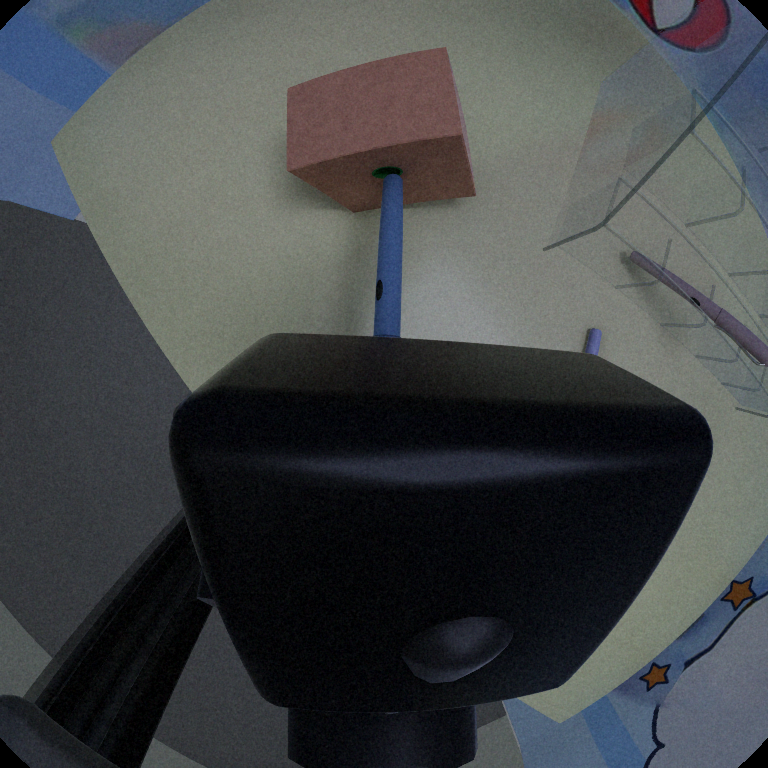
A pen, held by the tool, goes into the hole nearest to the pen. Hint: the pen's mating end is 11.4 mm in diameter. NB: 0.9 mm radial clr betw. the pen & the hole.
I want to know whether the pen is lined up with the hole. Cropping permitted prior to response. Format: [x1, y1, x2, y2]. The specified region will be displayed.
[340, 150, 440, 250]
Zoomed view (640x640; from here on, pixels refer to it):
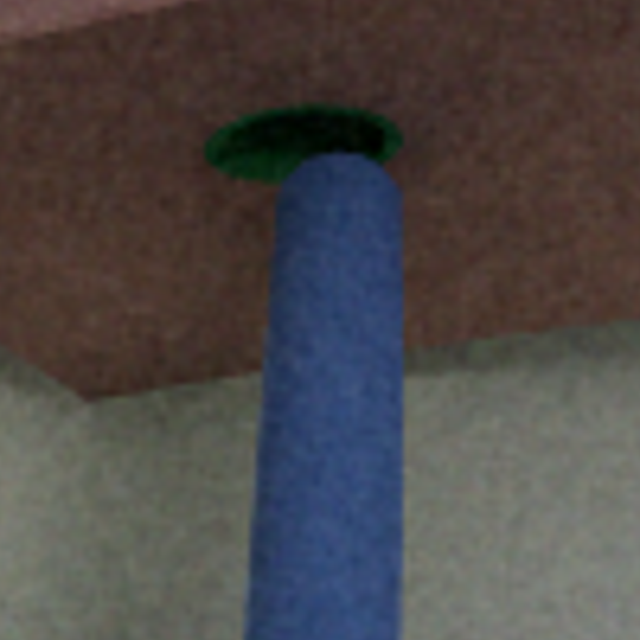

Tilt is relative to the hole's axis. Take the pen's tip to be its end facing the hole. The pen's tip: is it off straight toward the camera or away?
Away, by 12°.

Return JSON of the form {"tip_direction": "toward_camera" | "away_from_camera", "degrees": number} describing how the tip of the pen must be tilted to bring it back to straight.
{"tip_direction": "toward_camera", "degrees": 12}

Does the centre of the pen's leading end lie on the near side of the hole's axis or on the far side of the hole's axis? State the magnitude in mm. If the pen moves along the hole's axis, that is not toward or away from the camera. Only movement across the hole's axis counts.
1.9 mm to the far side

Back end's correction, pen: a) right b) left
a

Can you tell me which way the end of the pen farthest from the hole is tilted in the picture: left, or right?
Left

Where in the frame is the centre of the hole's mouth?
[303, 145]

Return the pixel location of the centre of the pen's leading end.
[340, 178]

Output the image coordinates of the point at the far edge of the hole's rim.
[306, 177]

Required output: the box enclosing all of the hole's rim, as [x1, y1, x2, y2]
[219, 111, 386, 177]

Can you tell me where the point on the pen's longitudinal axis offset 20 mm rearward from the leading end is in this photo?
[332, 383]

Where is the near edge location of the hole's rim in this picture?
[299, 112]

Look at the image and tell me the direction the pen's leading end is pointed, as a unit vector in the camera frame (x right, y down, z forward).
[0.04, -1.00, 0.04]

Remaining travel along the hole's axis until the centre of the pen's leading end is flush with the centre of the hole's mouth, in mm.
2.4 mm

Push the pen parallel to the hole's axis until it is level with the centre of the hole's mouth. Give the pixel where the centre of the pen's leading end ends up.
[338, 152]
